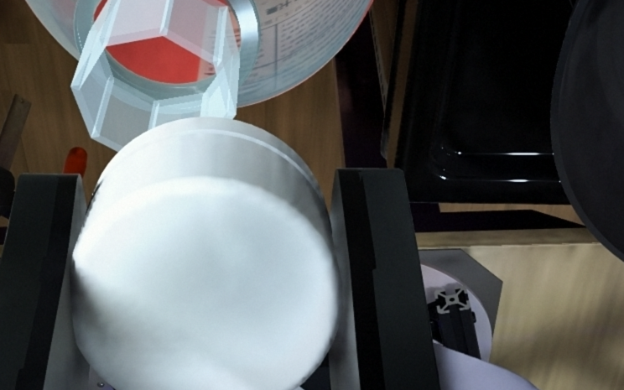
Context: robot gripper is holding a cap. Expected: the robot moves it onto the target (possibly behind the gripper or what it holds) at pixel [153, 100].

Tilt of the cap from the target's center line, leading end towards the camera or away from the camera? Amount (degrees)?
18° away

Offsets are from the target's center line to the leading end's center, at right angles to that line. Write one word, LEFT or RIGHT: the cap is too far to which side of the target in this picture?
RIGHT

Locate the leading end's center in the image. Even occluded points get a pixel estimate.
(207, 231)

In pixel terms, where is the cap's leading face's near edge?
(227, 117)

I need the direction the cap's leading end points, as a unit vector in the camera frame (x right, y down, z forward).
[0.05, -0.41, 0.91]

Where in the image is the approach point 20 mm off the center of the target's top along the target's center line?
(137, 181)

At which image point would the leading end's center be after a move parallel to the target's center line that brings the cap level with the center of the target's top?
(219, 105)

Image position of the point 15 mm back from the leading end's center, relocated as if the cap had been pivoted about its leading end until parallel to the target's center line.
(199, 317)

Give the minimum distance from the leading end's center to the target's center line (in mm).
10.3
